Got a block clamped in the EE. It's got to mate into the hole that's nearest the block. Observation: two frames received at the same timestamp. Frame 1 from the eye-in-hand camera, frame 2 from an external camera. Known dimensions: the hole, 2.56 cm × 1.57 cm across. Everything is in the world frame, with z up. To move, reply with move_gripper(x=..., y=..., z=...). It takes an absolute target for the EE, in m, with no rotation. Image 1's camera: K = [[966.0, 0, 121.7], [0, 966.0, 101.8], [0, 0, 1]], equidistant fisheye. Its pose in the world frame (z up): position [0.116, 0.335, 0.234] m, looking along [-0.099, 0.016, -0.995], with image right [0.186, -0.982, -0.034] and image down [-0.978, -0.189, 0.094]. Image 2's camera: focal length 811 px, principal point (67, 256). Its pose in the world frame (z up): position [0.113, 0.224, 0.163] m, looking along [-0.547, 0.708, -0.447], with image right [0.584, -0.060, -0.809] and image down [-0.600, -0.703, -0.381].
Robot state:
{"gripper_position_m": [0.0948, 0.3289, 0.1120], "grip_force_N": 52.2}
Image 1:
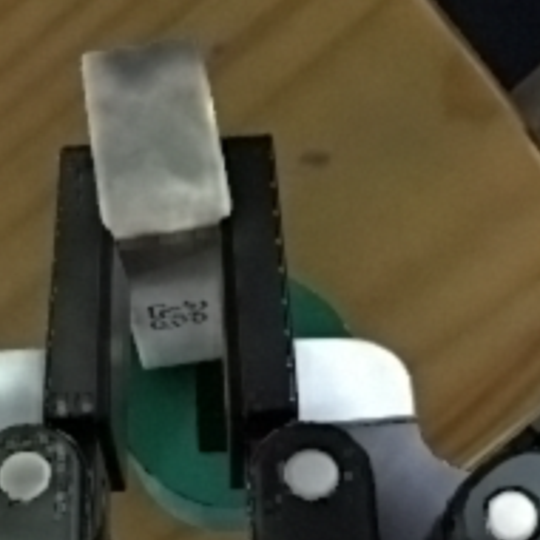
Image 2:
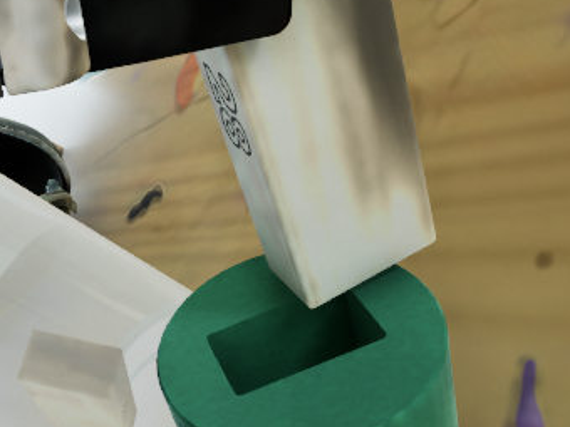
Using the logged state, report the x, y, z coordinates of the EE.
[0.0948, 0.3289, 0.1120]
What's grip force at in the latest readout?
52.2 N
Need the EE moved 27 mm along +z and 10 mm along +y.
move_gripper(x=0.0948, y=0.3389, z=0.1390)
